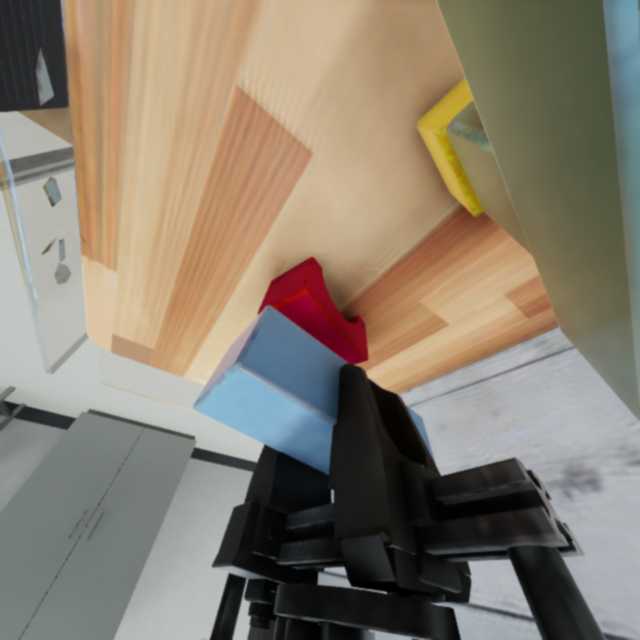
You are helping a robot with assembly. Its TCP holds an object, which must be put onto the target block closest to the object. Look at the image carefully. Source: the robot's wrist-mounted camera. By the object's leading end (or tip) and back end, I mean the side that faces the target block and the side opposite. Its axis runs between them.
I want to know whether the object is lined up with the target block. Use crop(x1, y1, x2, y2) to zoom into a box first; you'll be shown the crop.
crop(180, 200, 470, 490)
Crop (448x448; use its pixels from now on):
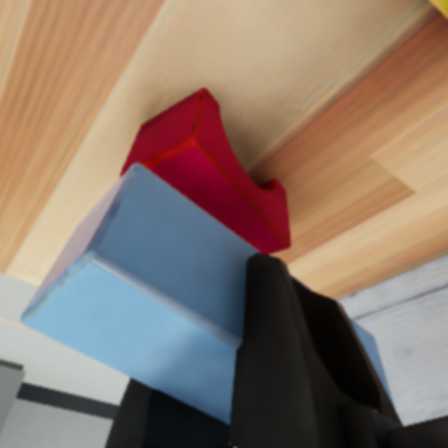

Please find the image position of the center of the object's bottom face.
[237, 284]

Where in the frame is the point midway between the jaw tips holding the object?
[238, 305]

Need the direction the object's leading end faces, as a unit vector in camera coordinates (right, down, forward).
[0.10, -0.58, 0.81]

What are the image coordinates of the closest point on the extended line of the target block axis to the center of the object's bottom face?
[204, 282]

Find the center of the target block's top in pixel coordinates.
[211, 217]

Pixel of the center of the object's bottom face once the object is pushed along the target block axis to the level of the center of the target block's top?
[239, 217]

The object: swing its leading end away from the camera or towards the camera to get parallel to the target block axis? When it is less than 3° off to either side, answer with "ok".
towards

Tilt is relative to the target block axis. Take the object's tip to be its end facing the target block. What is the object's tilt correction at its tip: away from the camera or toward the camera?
The tip needs 10.0° toward the camera.

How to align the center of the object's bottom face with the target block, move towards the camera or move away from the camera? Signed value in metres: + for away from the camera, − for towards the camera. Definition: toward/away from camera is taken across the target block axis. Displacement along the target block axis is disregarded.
0.0008

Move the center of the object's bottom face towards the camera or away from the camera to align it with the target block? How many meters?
away, 0.0008 m

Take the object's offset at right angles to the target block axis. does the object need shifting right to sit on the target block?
no

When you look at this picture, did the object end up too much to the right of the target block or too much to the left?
right

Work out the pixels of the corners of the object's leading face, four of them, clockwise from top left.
[137, 157], [375, 334], [301, 365], [76, 225]

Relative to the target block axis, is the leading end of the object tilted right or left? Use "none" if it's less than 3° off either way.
none

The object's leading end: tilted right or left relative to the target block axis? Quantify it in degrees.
right, 1.4°

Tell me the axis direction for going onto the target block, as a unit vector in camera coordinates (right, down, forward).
[0.08, -0.71, 0.70]

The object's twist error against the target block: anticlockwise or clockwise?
The twist error is anticlockwise.

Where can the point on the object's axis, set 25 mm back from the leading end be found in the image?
[231, 372]
